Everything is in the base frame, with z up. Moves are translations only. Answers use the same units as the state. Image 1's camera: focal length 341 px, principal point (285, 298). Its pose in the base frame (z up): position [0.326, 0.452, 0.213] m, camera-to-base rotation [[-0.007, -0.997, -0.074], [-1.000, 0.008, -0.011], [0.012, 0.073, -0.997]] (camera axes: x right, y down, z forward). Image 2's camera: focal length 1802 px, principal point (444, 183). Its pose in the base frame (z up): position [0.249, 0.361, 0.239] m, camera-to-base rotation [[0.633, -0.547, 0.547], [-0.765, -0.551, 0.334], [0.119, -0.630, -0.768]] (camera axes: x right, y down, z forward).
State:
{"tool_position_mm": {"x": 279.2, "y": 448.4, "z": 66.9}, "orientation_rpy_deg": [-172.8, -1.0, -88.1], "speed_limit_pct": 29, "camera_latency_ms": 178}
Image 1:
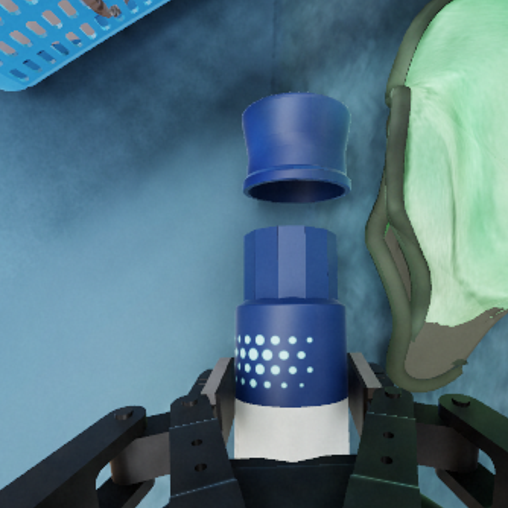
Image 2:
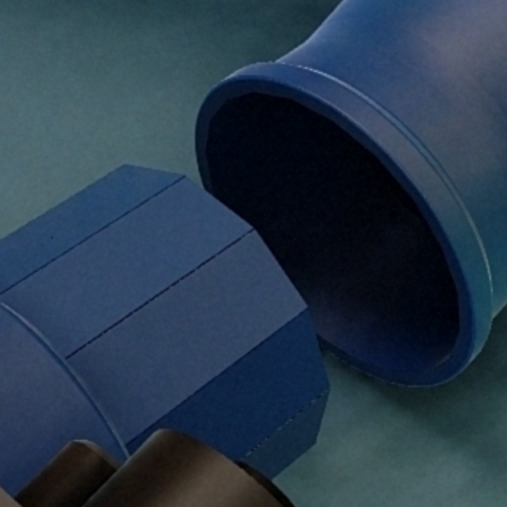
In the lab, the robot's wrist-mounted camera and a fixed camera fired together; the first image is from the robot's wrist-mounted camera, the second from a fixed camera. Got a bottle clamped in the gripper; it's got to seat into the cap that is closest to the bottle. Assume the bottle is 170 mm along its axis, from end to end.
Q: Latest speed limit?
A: 29%
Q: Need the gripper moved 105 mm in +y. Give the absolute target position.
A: {"x": 279.2, "y": 553.4, "z": 66.9}
